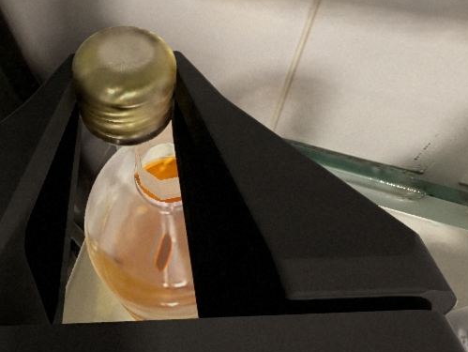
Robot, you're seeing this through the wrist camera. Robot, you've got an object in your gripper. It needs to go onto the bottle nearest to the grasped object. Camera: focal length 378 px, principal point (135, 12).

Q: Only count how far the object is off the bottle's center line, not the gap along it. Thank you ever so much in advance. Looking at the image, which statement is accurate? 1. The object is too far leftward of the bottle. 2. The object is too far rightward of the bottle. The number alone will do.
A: 1
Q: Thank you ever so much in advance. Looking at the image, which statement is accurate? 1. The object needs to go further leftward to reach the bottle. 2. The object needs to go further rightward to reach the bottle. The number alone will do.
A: 2
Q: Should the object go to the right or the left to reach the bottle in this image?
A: The right
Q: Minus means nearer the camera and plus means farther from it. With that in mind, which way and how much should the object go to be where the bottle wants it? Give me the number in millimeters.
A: -4 mm
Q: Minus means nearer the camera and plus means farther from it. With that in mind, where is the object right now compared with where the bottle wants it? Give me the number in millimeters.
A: +4 mm
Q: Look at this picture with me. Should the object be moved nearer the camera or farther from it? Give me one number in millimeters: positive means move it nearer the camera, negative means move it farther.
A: +4 mm
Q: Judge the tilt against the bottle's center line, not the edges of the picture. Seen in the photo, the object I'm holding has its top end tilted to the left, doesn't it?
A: No
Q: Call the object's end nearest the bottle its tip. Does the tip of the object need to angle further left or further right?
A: Further right
